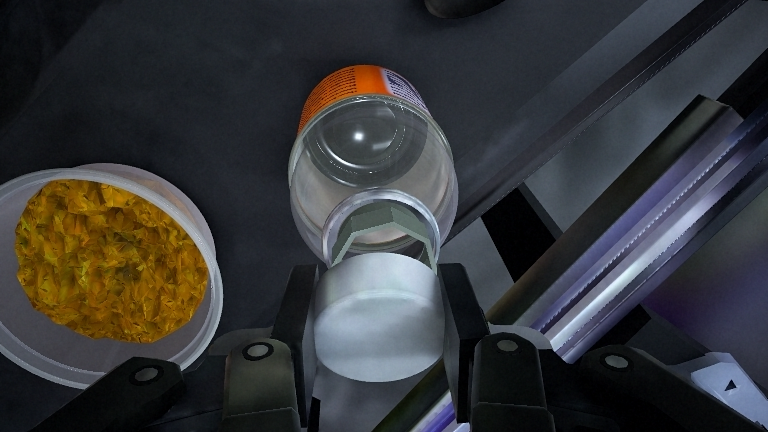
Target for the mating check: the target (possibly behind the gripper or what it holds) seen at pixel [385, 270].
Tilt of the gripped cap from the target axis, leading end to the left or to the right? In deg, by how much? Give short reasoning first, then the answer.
Leading end at (378, 300)
10 mm back along its center line: (380, 330)
If it were straight, that would be at (380, 322)
The difference has a component of 1.4 px to the left
At about 4.06 px/mm, that's 1.4 / 4.06 = 0.3 mm
Its rear end leans asin(0.3 / 10) = 2° that way, so its leading end points to the right
So: Right, 2°
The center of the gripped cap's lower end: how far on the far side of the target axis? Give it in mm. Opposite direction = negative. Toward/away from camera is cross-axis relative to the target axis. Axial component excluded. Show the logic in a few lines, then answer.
Leading end at (378, 300), target at (385, 270)
Gap along the axis ≈ 7.6 mm
Pushed straight on, it lands at (376, 285)
Its miss has a component of 13.7 px further from the camera
Scale that way ≈ 3.19 px/mm
Offset = 13.7 / 3.19 = 4.3 mm
So: 4.3
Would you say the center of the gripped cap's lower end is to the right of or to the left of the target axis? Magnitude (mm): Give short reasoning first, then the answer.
Leading end at (378, 300), target at (385, 270)
Gap along the axis ≈ 7.6 mm
Pushed straight on, it lands at (376, 285)
Its miss has a component of 10.7 px to the left
Scale that way ≈ 3.69 px/mm
Offset = 10.7 / 3.69 = 2.9 mm
So: Left, 2.9 mm
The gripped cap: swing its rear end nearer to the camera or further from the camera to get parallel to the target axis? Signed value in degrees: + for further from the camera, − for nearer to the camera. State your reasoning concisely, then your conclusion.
Leading end at (378, 300)
10 mm back along its center line: (380, 330)
If it were straight, that would be at (380, 322)
The difference has a component of 8.6 px further from the camera
At about 3.37 px/mm, that's 8.6 / 3.37 = 2.6 mm
Its rear end leans asin(2.6 / 10) = 15° that way, so its leading end points nearer to the camera
So: -15
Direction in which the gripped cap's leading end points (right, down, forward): [-0.05, -0.63, 0.77]
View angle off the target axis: 30°
